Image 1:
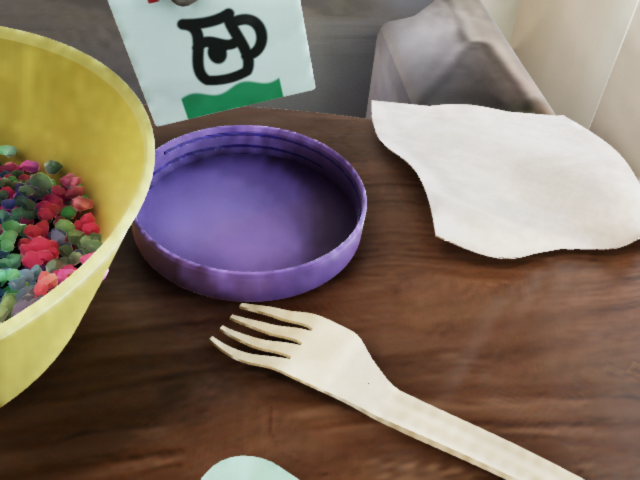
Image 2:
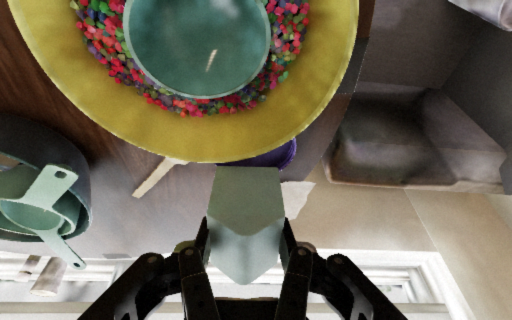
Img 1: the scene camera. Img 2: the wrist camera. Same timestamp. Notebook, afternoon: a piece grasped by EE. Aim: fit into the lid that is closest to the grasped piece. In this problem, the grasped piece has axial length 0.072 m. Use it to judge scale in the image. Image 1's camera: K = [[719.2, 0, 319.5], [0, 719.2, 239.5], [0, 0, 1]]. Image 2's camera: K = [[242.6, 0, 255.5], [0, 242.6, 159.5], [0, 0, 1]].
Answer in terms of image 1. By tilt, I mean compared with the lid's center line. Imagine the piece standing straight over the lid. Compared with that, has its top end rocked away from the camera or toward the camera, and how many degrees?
Toward the camera, 3 degrees.
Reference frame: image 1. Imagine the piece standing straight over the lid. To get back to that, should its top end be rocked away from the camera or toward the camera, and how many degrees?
Away from the camera, 3 degrees.
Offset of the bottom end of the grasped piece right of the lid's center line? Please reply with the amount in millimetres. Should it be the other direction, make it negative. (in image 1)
-7.8
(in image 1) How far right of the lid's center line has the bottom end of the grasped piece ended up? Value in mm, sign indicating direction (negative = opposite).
-7.8
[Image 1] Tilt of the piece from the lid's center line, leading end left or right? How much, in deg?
Right, 13°
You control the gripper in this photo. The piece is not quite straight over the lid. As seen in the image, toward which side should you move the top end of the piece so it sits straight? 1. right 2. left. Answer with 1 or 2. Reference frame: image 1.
1
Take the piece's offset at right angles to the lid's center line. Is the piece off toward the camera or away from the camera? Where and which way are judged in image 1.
toward the camera
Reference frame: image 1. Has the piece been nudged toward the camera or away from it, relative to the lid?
Toward it
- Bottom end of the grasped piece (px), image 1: [227, 67]
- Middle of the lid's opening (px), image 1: [249, 190]
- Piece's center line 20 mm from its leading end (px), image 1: [212, 12]
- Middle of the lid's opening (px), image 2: [252, 151]
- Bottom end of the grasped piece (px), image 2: [246, 190]
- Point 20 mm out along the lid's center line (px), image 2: [252, 164]
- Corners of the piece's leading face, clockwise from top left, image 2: [216, 164], [278, 166], [272, 211], [218, 210]
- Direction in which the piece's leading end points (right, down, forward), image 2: [-0.02, -0.54, 0.84]
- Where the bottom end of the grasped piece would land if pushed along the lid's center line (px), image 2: [246, 145]
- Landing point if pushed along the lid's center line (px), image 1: [229, 201]
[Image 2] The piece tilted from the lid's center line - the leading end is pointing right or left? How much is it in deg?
0°
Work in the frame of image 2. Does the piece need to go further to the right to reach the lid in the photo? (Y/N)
Y
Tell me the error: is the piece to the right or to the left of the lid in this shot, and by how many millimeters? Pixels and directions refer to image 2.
To the left, 6.0 millimeters
